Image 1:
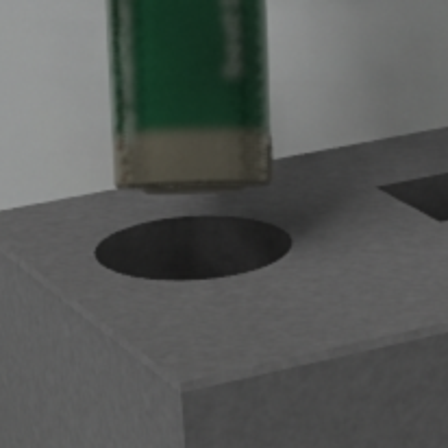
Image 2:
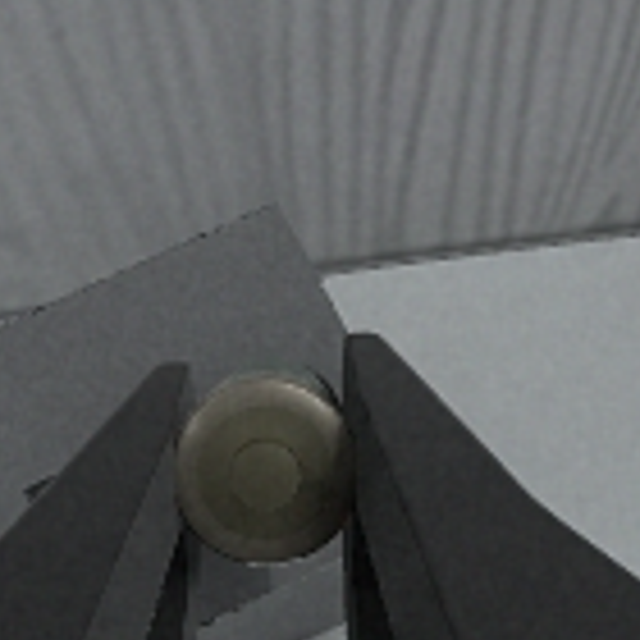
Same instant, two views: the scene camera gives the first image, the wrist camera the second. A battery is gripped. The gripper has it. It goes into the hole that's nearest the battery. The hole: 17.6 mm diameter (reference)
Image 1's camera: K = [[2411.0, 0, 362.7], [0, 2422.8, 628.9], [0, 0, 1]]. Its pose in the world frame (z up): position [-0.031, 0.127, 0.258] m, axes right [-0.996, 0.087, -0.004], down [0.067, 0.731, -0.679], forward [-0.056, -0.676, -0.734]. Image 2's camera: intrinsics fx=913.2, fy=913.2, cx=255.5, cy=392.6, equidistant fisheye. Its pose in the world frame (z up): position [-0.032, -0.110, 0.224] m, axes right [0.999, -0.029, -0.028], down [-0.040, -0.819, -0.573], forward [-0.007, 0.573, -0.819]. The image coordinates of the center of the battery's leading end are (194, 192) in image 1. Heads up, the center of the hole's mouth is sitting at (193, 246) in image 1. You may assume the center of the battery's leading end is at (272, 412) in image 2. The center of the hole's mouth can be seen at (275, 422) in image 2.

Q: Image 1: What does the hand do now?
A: Swing the battery's back end 19° toward the viewer, pivoting on its leading end. Then slide it straight in.
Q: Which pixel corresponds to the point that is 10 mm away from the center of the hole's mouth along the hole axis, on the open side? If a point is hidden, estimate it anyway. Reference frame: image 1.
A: (186, 136)
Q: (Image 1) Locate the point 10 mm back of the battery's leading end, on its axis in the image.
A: (189, 76)
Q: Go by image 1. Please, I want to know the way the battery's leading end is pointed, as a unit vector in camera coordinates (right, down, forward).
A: [0.03, 0.99, 0.14]
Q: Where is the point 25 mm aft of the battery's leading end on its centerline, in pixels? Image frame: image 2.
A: (269, 435)
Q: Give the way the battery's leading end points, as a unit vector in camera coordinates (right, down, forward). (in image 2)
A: [0.03, -0.07, 1.00]
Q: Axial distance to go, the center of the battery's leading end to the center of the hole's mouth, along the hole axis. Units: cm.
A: 0.50 cm
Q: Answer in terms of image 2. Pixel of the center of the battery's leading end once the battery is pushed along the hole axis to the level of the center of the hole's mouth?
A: (272, 421)
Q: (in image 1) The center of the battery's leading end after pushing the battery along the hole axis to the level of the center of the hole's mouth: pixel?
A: (198, 247)
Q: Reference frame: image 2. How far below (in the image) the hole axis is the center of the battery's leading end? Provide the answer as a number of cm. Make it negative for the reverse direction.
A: -0.01
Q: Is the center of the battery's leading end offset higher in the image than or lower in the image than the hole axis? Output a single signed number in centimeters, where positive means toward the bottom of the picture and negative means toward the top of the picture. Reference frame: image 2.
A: -0.01
